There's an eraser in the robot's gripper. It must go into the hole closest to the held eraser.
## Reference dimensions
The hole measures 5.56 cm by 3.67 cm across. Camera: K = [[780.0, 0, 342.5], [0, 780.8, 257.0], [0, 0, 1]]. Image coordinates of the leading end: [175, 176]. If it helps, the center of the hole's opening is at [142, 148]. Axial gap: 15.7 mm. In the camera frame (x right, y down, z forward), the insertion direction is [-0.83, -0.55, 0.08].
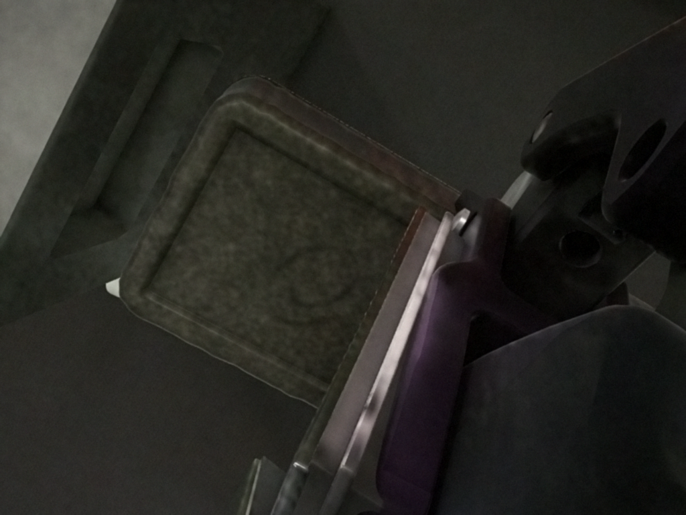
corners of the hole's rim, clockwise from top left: [163, 32], [227, 48], [126, 236], [45, 261]
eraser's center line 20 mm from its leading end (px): [260, 223]
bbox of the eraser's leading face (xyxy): [108, 73, 234, 291]
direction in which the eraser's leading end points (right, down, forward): [-0.86, -0.48, -0.18]
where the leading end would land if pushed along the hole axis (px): [113, 135]
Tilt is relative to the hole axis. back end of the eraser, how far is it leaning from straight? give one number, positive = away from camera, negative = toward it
+15°
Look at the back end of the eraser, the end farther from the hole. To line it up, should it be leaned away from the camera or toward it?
Toward it
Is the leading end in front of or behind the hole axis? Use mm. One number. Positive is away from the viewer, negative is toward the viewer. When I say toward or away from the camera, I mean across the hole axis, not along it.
-18
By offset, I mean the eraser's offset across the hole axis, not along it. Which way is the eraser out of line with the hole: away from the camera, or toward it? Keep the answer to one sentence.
It is out of line toward the camera.
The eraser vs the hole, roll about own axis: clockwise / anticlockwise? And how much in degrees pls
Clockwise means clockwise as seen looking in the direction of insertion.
anticlockwise, 1°
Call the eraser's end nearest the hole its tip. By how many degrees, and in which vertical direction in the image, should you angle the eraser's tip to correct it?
5° up
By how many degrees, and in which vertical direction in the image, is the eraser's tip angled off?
5° down
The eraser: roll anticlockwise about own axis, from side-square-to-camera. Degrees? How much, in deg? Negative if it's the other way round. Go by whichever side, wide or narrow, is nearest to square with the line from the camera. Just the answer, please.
17
